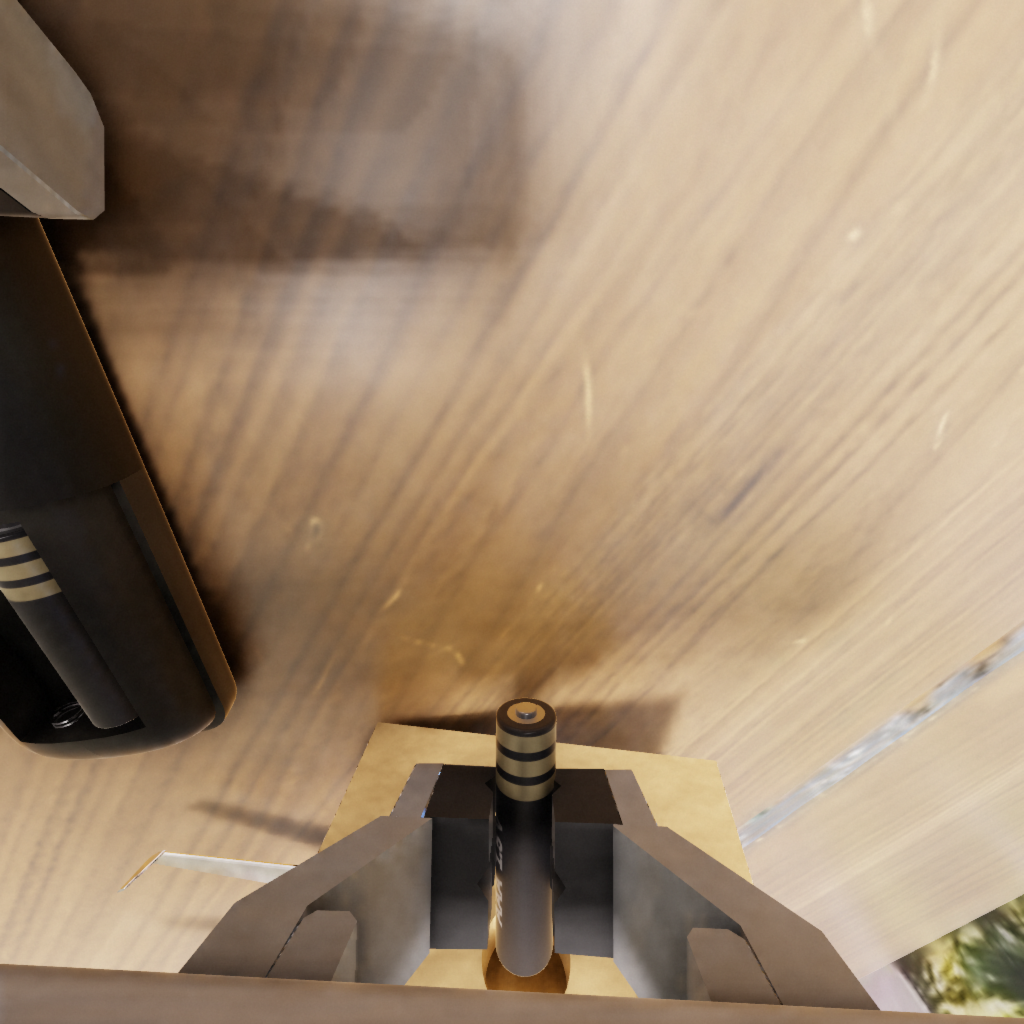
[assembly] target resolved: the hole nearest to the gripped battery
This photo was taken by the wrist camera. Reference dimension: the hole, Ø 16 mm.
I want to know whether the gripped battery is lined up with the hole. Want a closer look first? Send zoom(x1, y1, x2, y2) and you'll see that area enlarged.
zoom(350, 674, 700, 1024)
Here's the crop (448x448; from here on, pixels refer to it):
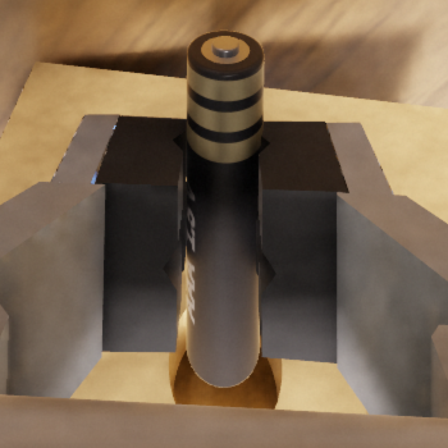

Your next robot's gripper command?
Swing the gripped battery's rear end 22° toward the viewer, pivoting on its leading end. Then guide it straight in.
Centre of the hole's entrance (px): (225, 360)
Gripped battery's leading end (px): (222, 346)
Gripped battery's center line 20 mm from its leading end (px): (223, 214)
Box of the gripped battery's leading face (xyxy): [186, 308, 259, 390]
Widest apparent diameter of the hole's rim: 159 px
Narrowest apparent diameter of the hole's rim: 113 px
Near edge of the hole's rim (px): (225, 447)
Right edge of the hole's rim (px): (282, 362)
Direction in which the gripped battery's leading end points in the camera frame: [0.00, 1.00, 0.10]
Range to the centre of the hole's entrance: 11.1 cm
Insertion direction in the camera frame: [0.01, 0.89, 0.46]
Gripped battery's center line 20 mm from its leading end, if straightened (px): (222, 277)
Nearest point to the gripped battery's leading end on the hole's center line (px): (225, 349)
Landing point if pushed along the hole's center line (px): (222, 357)
